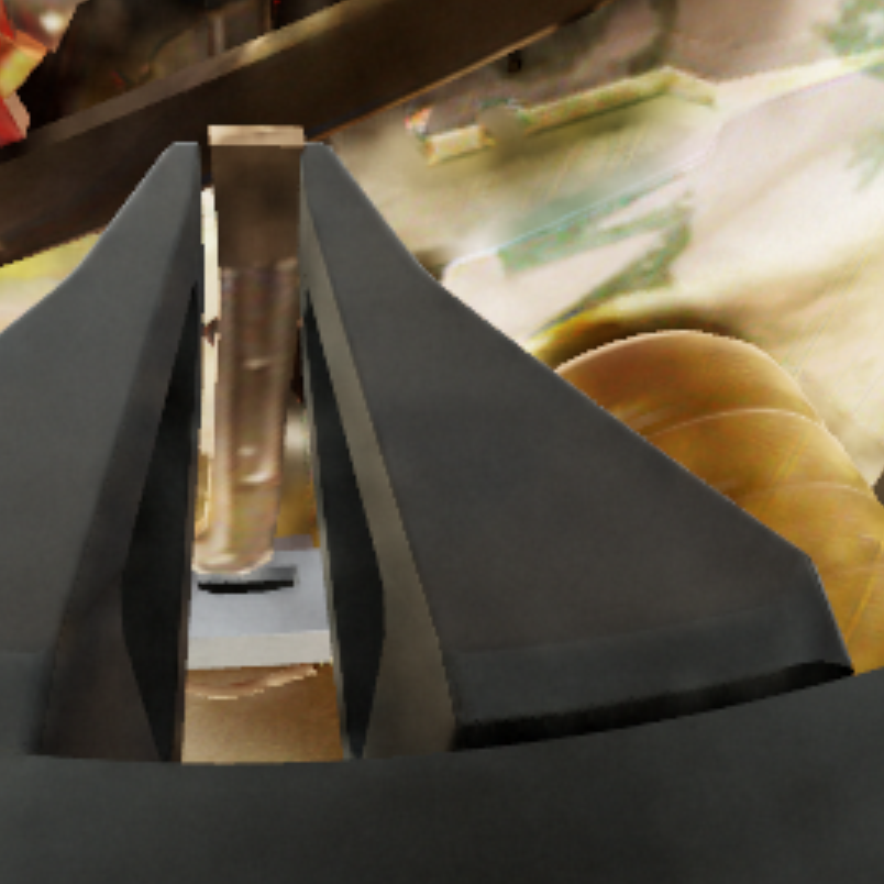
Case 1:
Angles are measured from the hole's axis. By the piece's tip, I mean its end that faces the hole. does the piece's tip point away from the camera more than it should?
no
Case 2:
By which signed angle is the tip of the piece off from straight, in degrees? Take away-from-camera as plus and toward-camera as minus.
-5°
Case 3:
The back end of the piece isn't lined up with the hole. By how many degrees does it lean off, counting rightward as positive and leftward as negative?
-2°
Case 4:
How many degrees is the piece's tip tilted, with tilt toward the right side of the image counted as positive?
2°
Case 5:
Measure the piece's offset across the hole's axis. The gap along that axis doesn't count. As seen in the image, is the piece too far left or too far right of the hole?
Too far left
